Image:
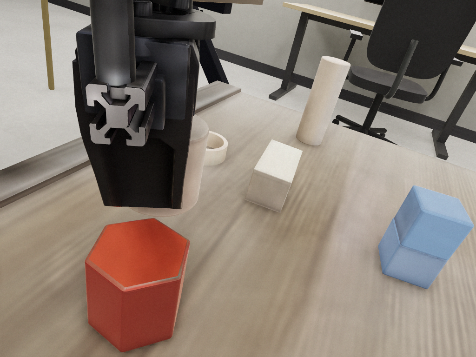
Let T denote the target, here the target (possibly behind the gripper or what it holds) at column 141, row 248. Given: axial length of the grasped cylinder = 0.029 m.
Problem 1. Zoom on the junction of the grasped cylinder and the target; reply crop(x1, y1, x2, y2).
crop(40, 140, 240, 340)
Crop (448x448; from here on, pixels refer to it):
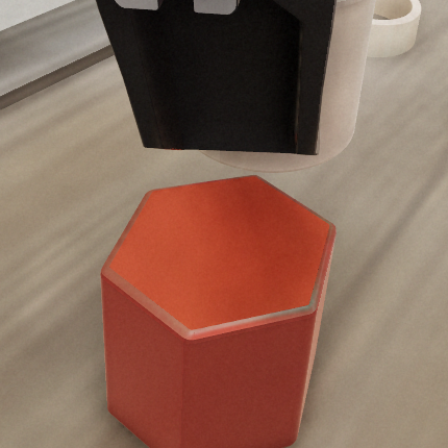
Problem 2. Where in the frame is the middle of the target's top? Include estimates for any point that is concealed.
[226, 243]
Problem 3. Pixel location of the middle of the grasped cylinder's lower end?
[268, 120]
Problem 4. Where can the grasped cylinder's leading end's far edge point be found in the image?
[271, 75]
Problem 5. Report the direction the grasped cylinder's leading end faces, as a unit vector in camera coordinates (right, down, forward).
[-0.19, 0.84, 0.51]
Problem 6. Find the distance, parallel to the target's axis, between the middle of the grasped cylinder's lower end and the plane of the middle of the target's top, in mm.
26.8 mm
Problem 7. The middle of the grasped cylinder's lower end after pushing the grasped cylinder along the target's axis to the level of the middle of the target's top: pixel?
[256, 236]
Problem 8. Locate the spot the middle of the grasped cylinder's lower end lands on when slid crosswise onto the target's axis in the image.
[235, 125]
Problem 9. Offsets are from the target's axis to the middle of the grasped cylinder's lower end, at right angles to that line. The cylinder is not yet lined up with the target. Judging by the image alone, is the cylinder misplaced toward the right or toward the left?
Toward the right
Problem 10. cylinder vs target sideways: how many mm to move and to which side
5.2 mm, left
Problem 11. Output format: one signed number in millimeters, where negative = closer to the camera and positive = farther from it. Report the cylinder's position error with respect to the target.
2.0
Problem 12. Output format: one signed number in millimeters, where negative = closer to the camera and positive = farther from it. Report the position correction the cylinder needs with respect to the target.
-2.0
